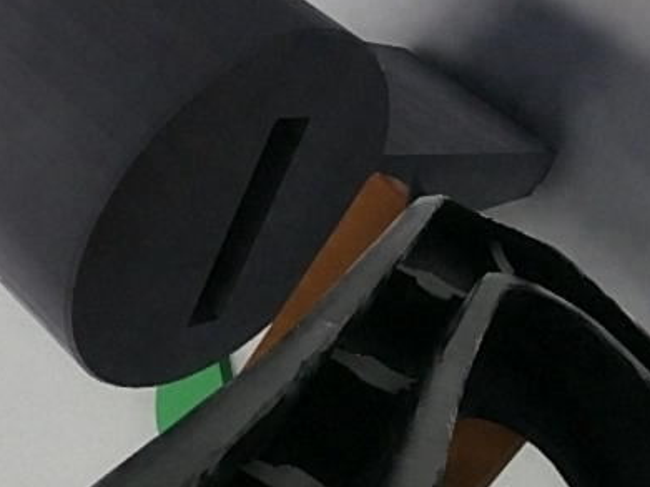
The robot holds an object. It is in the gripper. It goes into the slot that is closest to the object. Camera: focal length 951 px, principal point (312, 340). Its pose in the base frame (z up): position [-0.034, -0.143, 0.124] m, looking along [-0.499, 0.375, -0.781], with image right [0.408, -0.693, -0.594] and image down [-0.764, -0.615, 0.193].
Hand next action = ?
Tilt the object's back end 3 degrees up in the image and 4 degrees away from the camera, pivoting on its leading end. Twist it 11 degrees counterclockwise, as seen from its back end. Shift the object 0.67 cm away from the camera. Then slide it straight in.
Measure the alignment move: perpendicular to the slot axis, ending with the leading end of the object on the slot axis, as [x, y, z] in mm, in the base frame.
[-3.4, 0.0, -5.8]
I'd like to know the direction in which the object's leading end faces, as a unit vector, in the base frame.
[0.02, 1.00, -0.08]
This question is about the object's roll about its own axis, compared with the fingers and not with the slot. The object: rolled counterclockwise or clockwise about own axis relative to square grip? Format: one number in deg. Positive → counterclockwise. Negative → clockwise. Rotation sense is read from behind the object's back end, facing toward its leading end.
-12
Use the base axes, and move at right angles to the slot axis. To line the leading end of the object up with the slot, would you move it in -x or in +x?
-x
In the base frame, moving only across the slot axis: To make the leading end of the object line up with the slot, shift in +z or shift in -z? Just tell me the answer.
-z
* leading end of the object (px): (310, 282)
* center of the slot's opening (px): (245, 227)
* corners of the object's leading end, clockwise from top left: (372, 169), (395, 175), (257, 380), (231, 382)
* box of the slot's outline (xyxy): [185, 116, 311, 328]
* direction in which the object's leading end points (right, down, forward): [-0.64, -0.64, 0.43]
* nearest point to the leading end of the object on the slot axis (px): (330, 299)
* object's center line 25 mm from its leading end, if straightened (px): (508, 451)
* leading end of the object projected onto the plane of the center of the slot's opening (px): (221, 205)
